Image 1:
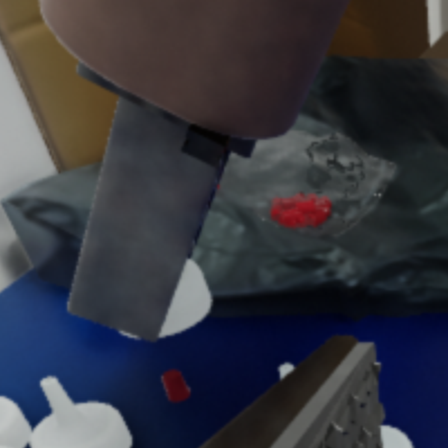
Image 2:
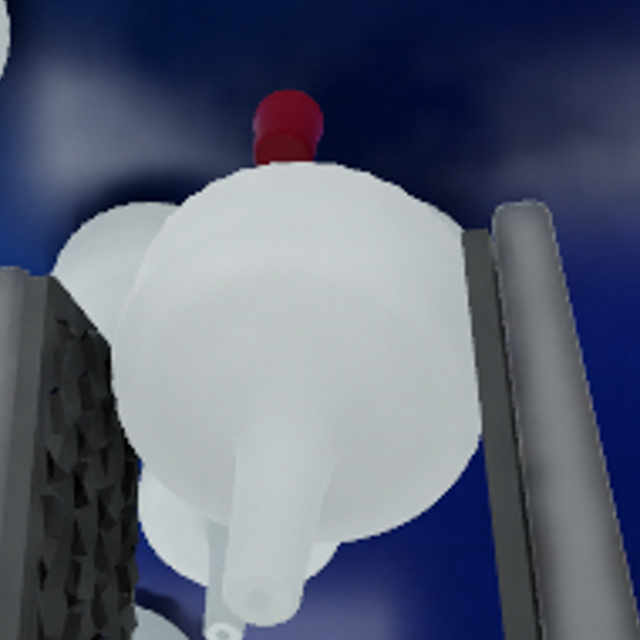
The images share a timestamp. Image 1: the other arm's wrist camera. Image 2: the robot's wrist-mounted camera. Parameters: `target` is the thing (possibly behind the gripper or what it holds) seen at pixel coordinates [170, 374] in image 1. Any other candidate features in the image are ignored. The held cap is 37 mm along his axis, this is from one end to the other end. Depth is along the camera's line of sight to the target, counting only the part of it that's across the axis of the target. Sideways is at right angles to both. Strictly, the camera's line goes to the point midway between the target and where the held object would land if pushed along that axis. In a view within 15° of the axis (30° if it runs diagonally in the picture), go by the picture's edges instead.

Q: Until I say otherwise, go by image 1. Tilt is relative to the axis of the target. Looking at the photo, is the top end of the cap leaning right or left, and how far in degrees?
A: Left, 2°

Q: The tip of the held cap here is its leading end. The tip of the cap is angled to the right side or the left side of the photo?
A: It is angled to the right side.

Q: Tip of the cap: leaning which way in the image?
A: Right

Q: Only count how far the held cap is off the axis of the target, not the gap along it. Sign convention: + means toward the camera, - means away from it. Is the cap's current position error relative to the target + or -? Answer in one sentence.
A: The error is -.

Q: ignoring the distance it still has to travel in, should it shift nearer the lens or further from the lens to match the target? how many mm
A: nearer the lens, 0.9 mm

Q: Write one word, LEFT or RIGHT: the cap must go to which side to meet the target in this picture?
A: LEFT

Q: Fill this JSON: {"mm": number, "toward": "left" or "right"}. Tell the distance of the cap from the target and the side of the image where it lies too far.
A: {"mm": 5.8, "toward": "right"}
